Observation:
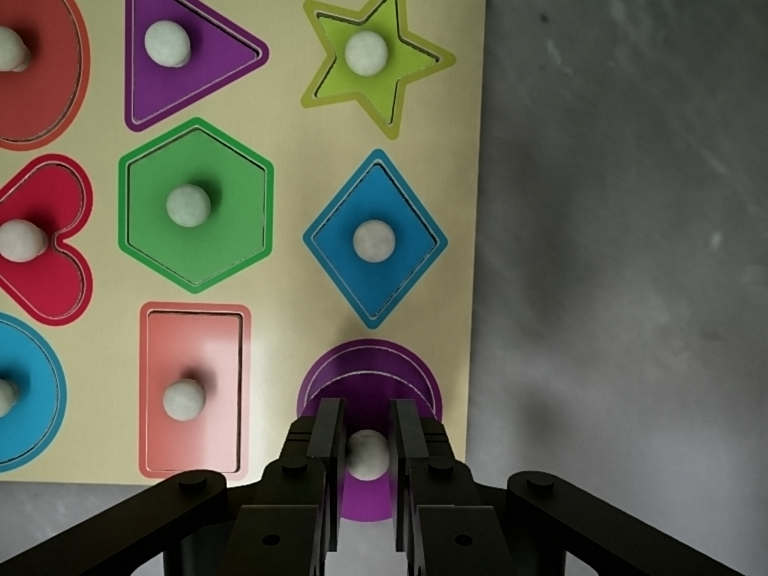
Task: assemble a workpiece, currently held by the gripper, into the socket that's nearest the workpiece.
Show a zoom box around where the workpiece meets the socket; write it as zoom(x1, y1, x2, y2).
zoom(220, 296, 500, 576)
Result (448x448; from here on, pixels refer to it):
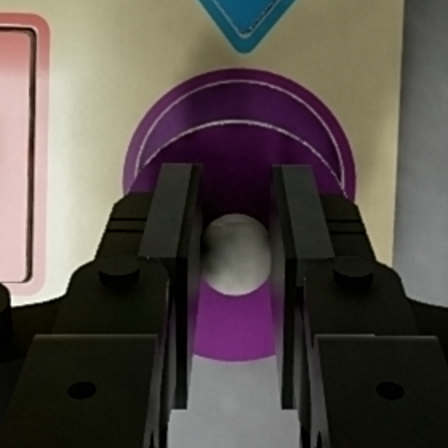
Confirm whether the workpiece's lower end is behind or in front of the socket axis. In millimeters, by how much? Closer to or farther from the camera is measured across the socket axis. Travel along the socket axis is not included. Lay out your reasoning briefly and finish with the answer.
Leading end at (236, 237), socket at (239, 184)
Gap along the axis ≈ 26.5 mm
Pushed straight in, it lands at (238, 194)
Its miss has a component of 10.3 px away from the viewer
Scale that way ≈ 4.69 px/mm
Offset = 10.3 / 4.69 = 2.2 mm
Answer: behind, 2.2 mm
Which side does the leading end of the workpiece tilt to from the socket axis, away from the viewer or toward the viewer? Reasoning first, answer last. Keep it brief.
Leading end at (236, 237)
10 mm back along its center line: (235, 252)
If it were straight, that would be at (235, 257)
The difference has a component of 4.8 px toward the viewer
At about 5.77 px/mm, that's 4.8 / 5.77 = 0.8 mm
Its back end leans asin(0.8 / 10) = 5° that way, so its leading end points away from the viewer
Answer: away
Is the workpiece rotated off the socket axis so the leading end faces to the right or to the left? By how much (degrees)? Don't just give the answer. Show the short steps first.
Leading end at (236, 237)
10 mm back along its center line: (235, 252)
If it were straight, that would be at (235, 257)
The difference has a component of 0.3 px to the right
At about 5.9 px/mm, that's 0.3 / 5.9 = 0.1 mm
Its back end leans asin(0.1 / 10) = 1° that way, so its leading end points to the left
Answer: left, 1 degree
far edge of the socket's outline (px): (233, 285)
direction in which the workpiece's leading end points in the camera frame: [-0.02, 0.02, 1.00]
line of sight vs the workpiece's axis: 14 degrees
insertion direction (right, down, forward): [-0.01, -0.07, 1.00]
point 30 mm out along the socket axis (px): (236, 232)
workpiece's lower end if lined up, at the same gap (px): (236, 225)
